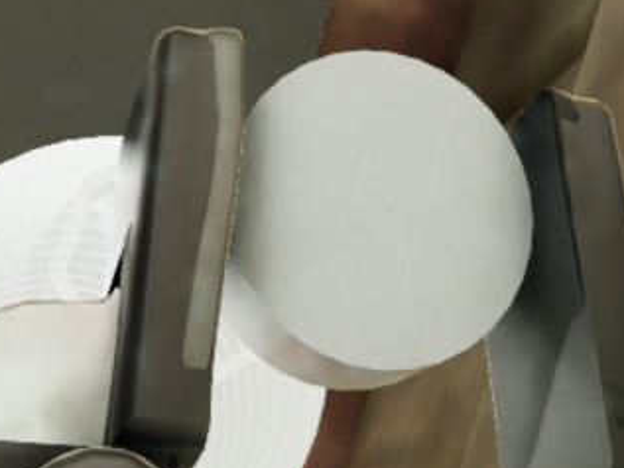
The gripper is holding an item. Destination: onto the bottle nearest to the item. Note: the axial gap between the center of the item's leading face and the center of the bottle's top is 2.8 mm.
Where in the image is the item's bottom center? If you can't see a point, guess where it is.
(346, 233)
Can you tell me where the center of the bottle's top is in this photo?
(182, 261)
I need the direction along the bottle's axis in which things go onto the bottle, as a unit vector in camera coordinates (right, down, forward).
[-0.34, 0.46, 0.82]
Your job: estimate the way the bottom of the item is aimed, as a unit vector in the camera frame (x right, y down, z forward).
[-0.33, 0.45, 0.83]
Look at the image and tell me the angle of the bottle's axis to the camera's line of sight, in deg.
17°
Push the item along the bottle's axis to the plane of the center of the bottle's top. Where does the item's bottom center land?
(338, 240)
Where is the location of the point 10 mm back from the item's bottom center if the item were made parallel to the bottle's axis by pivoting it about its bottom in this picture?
(378, 205)
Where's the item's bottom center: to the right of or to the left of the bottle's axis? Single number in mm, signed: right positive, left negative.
+15.6
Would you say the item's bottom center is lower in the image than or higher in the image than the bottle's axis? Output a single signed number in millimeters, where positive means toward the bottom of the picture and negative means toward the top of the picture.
-3.4
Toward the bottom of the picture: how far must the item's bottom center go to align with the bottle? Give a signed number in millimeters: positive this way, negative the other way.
+3.4
